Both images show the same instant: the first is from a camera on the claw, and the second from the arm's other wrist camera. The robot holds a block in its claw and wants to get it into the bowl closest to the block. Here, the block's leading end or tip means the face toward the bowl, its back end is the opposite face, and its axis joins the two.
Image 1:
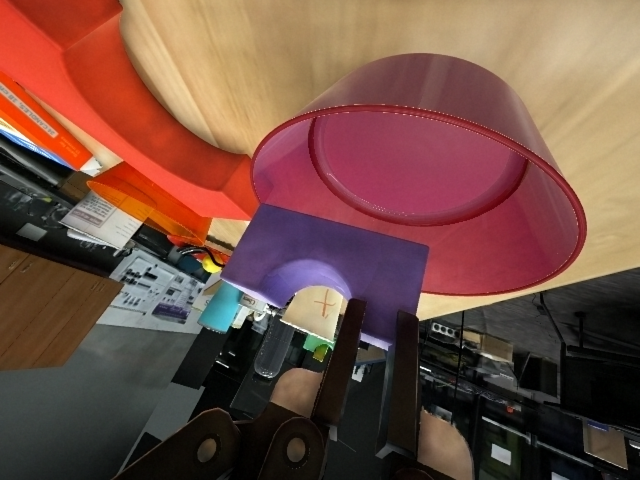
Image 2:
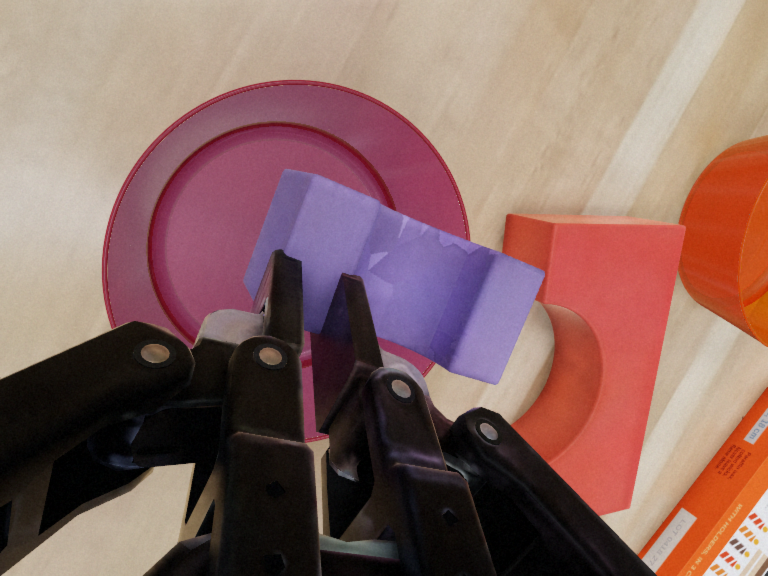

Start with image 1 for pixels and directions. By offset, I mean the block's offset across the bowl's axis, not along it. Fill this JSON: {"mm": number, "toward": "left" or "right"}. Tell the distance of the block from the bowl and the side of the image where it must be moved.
{"mm": 15.9, "toward": "right"}
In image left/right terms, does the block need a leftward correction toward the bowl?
No
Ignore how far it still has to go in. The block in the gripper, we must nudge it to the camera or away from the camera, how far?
To the camera, 12.9 mm.
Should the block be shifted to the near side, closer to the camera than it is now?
Yes
